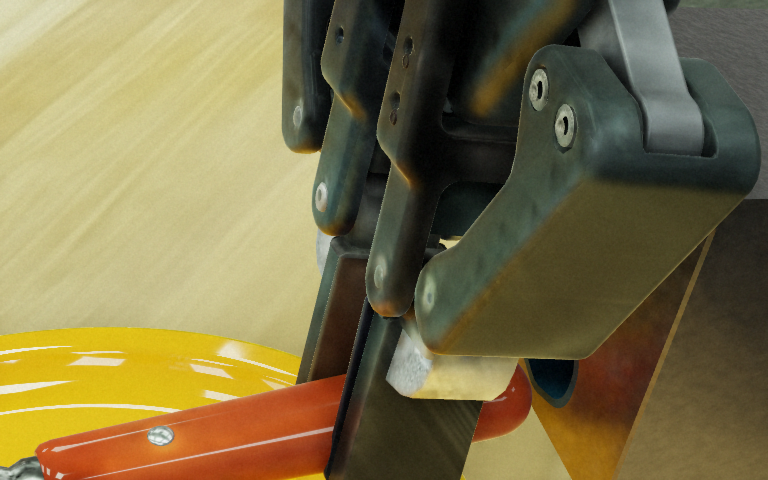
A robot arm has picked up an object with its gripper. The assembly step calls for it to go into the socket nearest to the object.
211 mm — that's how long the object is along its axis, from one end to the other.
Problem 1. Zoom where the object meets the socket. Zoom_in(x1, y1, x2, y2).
zoom_in(200, 30, 650, 480)
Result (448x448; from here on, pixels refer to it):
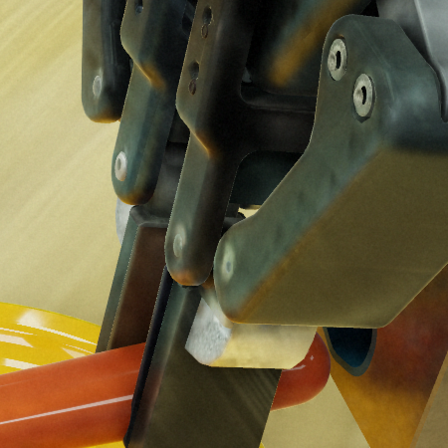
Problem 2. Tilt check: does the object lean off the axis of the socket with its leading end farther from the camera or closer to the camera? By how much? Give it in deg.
Closer, 6 degrees
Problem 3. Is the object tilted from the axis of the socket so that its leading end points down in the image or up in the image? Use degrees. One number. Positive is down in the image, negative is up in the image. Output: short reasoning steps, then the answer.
Leading end at (325, 352)
50 mm back along its center line: (55, 408)
If it were straight, that would be at (59, 367)
The difference has a component of 40.7 px down in the image
At about 5.91 px/mm, that's 40.7 / 5.91 = 6.9 mm
Its back end leans asin(6.9 / 50) = 8° that way, so its leading end points up in the image
So: -8
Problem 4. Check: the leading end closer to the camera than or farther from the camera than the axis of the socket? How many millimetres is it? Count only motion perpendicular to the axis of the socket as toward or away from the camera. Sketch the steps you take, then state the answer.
Leading end at (325, 352), socket at (346, 314)
Gap along the axis ≈ 2.6 mm
Pushed straight in, it lands at (337, 351)
Its miss has a component of 10.7 px farther from the camera
Scale that way ≈ 2.57 px/mm
Offset = 10.7 / 2.57 = 4.2 mm
So: Farther, 4.2 mm
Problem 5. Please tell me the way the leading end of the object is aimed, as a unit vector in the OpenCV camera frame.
[0.94, -0.17, 0.30]
